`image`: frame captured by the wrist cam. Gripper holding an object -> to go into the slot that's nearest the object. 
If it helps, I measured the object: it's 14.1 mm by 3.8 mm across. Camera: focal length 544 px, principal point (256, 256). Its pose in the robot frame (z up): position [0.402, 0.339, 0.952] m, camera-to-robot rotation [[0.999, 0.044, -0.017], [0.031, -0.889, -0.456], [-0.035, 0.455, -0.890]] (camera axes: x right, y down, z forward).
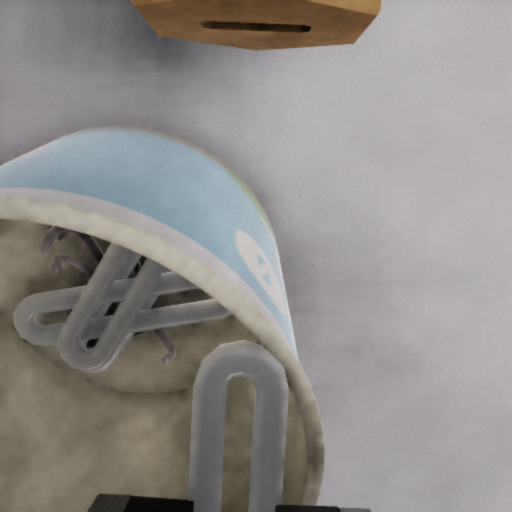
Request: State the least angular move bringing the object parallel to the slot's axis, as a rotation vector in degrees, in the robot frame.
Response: [5, 0, 1]

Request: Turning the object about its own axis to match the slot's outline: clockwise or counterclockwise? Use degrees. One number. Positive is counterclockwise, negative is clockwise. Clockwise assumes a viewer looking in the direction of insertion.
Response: -1

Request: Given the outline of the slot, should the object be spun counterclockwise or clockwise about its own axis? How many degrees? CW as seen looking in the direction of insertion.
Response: 1 degree clockwise

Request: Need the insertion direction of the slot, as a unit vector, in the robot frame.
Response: [0.00, 0.96, -0.29]

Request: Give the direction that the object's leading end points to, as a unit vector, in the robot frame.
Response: [0.02, 0.93, -0.37]

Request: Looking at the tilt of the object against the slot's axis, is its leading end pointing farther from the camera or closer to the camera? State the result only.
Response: Farther

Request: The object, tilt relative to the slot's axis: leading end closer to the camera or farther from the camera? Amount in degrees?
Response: 5 degrees farther

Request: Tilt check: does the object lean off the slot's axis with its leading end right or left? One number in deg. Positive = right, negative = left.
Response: +1

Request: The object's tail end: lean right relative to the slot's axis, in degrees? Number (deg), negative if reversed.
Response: -1

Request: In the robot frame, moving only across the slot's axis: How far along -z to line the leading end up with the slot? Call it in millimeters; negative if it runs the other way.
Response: +1.9

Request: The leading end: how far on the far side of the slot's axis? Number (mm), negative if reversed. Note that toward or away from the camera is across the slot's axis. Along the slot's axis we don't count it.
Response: -2.0

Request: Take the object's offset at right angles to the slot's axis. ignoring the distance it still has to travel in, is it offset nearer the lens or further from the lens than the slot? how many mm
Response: nearer the lens, 2.0 mm

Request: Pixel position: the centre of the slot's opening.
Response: (256, 27)

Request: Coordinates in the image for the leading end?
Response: (243, 341)

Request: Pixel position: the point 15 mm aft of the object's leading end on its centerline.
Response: (238, 439)

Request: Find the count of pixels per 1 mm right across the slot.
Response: 7.3

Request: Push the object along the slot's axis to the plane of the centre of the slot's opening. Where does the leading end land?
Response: (255, 23)

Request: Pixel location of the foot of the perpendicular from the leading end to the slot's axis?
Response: (244, 337)

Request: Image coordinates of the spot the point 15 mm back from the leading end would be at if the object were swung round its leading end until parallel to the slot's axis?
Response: (240, 435)
